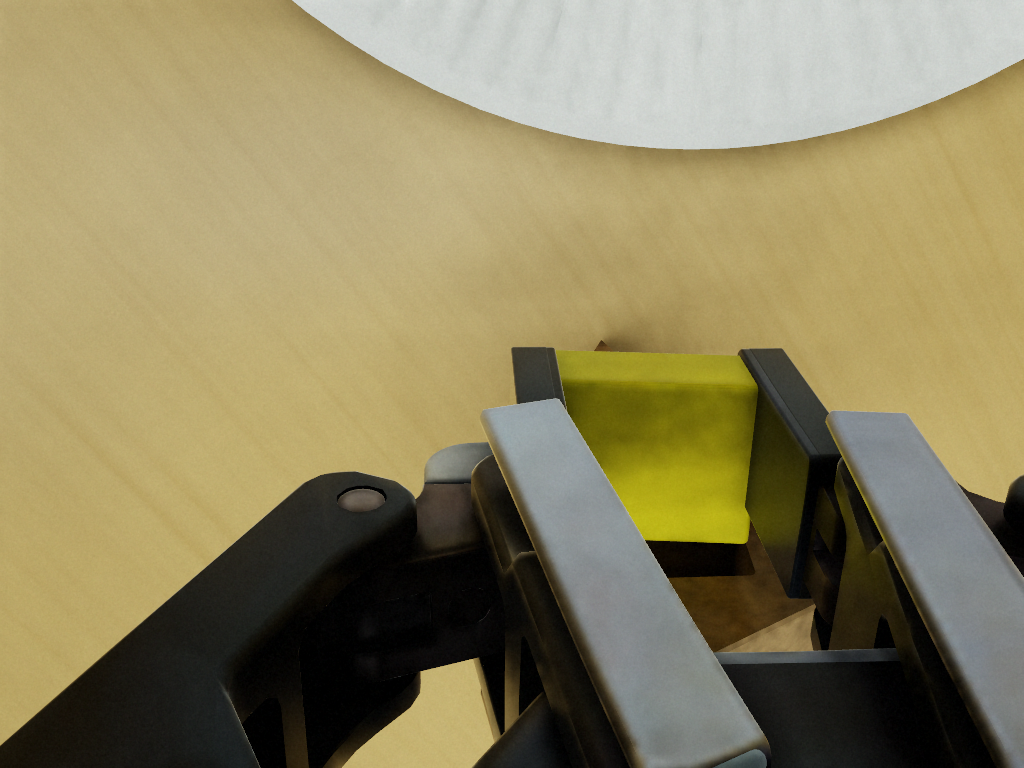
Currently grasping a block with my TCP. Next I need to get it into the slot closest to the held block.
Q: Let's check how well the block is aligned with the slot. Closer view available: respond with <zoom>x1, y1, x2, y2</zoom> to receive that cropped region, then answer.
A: <zoom>470, 260, 890, 680</zoom>
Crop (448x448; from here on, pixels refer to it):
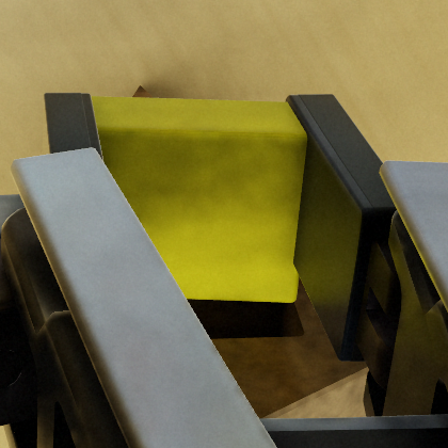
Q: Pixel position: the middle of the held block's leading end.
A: (183, 278)
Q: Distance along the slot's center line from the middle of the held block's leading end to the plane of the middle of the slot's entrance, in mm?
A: 5.4 mm
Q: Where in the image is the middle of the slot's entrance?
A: (187, 310)
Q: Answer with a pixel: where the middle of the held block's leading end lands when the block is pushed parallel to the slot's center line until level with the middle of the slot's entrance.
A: (182, 307)
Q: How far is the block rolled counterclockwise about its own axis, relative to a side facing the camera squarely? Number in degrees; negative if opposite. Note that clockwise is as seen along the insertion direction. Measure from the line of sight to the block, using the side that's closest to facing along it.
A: 6
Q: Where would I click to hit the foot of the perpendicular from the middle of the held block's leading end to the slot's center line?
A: (188, 281)
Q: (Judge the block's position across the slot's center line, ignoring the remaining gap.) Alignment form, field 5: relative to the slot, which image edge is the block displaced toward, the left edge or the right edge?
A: Left edge
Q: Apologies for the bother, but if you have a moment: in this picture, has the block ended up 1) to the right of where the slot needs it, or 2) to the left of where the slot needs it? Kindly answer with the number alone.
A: 2
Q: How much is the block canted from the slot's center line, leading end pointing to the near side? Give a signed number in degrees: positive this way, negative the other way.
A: 5
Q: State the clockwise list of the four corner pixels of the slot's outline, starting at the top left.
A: (75, 286), (286, 280), (305, 336), (79, 342)
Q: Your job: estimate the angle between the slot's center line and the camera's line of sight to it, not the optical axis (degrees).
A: 53 degrees
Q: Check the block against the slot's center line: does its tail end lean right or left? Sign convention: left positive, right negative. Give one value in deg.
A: -1
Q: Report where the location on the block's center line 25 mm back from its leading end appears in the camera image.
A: (195, 127)
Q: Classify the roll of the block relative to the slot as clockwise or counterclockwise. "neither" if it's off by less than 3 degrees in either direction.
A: Clockwise
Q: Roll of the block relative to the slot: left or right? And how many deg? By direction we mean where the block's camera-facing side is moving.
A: Left, 4 degrees
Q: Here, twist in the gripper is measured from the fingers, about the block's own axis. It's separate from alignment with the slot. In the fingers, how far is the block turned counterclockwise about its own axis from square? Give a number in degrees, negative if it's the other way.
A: -6
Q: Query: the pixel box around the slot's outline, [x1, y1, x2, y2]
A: [75, 280, 305, 342]
